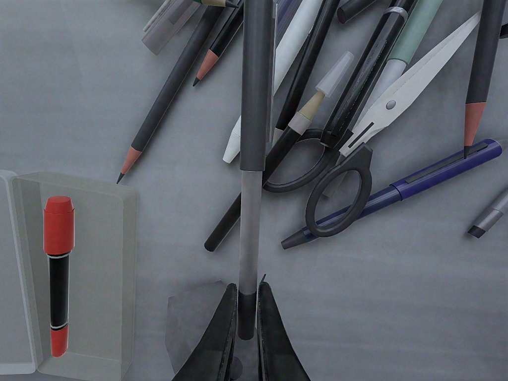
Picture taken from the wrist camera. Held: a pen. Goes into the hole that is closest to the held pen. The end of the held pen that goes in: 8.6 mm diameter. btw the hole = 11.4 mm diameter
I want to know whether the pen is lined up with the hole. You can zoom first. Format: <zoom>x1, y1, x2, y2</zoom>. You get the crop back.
<zoom>140, 221, 300, 381</zoom>
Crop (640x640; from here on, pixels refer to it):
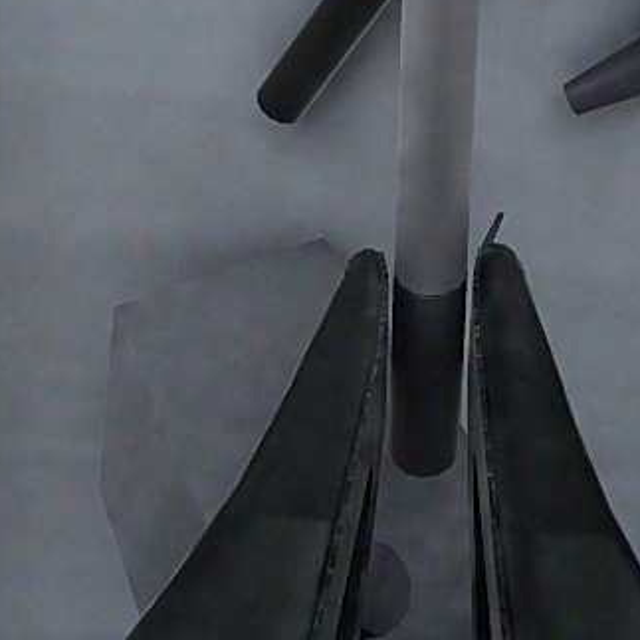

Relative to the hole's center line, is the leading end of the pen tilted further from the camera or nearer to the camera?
nearer

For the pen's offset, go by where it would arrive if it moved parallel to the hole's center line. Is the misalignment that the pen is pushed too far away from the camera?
Yes

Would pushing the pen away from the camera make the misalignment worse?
Yes

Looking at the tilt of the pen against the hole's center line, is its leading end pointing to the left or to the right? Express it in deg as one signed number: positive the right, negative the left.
9

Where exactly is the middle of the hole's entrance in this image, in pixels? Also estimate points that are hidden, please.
x=366, y=586

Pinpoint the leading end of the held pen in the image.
x=424, y=447

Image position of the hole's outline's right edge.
x=410, y=599

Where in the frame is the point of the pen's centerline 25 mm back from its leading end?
x=431, y=261

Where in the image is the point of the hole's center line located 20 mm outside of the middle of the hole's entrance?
x=391, y=465

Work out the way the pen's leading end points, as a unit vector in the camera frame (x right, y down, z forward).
[-0.04, 0.98, 0.20]

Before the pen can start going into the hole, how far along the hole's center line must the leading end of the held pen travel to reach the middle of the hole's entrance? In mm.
21 mm

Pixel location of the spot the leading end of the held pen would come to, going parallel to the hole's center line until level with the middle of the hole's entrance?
x=396, y=571
